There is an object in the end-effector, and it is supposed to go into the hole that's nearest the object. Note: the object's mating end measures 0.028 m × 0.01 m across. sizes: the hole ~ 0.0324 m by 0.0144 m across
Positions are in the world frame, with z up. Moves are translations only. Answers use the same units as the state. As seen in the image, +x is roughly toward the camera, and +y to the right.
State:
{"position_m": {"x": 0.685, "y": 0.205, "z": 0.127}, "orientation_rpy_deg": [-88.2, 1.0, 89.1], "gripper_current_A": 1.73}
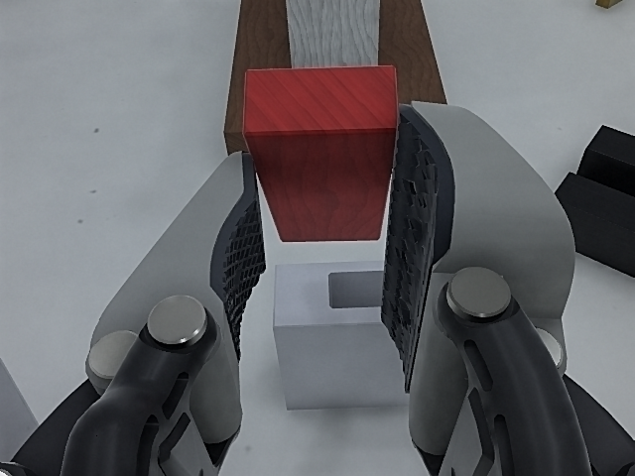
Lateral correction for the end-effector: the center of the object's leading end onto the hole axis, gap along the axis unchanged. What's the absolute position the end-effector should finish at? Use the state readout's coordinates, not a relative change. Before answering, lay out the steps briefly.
Now at {"x": 0.685, "y": 0.205, "z": 0.127}
Move by {"x": -0.002, "y": 0.015, "z": 0.000}
x: 0.685 - 0.002 = 0.683
y: 0.205 + 0.015 = 0.220
z: 0.127 + 0.000 = 0.127
Answer: {"x": 0.683, "y": 0.220, "z": 0.127}
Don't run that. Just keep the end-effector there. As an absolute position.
{"x": 0.685, "y": 0.205, "z": 0.127}
